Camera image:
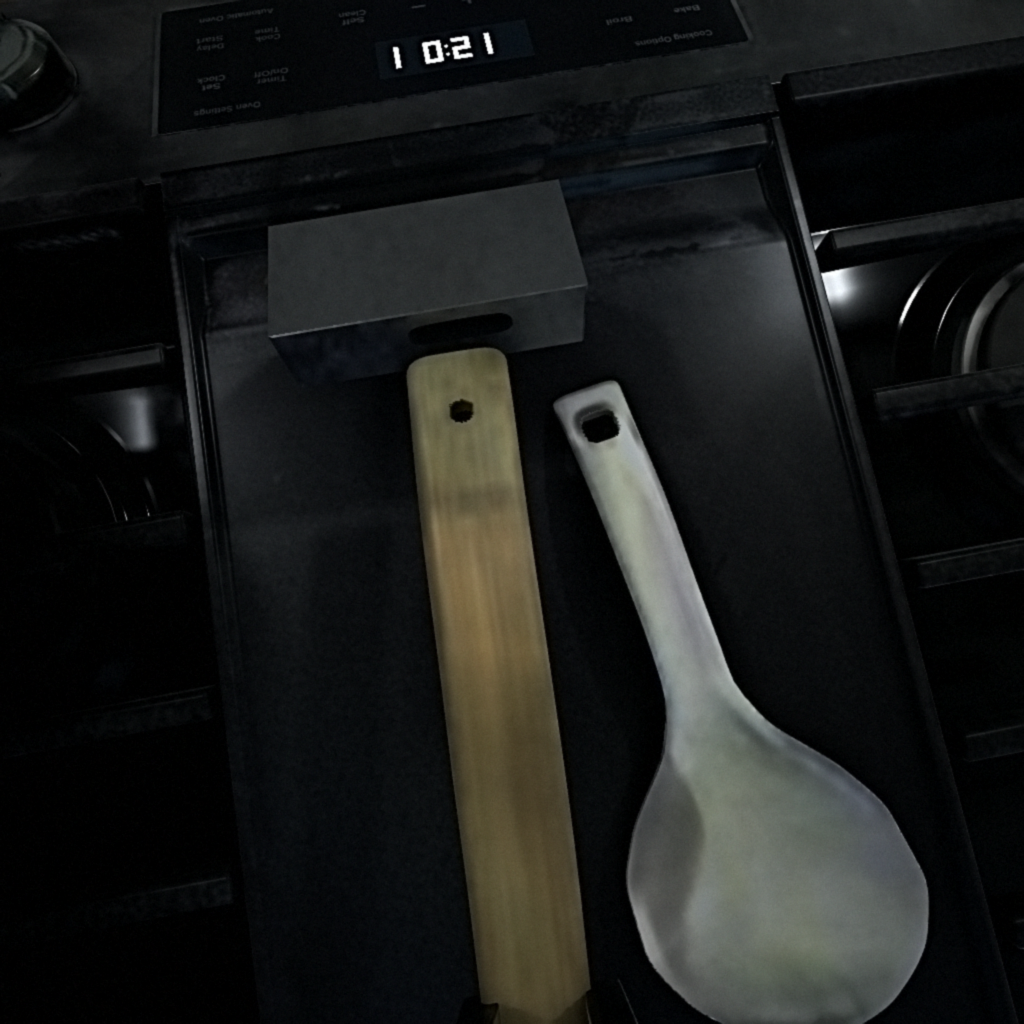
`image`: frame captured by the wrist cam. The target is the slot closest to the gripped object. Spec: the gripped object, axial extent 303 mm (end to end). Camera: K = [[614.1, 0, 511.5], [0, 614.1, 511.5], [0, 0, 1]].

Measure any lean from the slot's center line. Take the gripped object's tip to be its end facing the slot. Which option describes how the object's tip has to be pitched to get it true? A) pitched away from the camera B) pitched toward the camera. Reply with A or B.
A
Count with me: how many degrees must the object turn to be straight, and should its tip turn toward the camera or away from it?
4 degrees, away from the camera.
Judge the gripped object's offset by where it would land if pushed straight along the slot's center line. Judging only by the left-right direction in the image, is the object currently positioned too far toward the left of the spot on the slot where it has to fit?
Yes
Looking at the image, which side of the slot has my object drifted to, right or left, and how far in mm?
Left, 2.5 mm
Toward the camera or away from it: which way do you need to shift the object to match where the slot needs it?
Toward
